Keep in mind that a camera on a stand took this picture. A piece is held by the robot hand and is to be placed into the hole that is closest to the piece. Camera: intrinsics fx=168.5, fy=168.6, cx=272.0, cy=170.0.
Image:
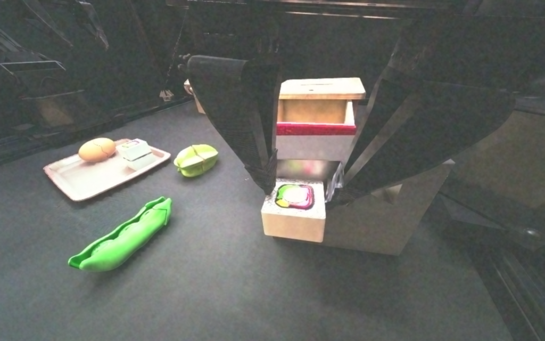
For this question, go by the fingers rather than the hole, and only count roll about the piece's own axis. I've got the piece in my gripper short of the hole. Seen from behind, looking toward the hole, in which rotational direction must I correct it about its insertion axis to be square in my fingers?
Clockwise
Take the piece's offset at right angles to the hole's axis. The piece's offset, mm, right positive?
-5 mm
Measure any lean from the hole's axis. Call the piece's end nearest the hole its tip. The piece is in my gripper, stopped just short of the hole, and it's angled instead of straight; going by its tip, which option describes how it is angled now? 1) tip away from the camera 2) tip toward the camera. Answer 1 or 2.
1
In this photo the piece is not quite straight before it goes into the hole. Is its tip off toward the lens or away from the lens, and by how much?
Away from the lens, 3.6°
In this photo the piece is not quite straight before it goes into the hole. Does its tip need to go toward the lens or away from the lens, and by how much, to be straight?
Toward the lens, 3.6°
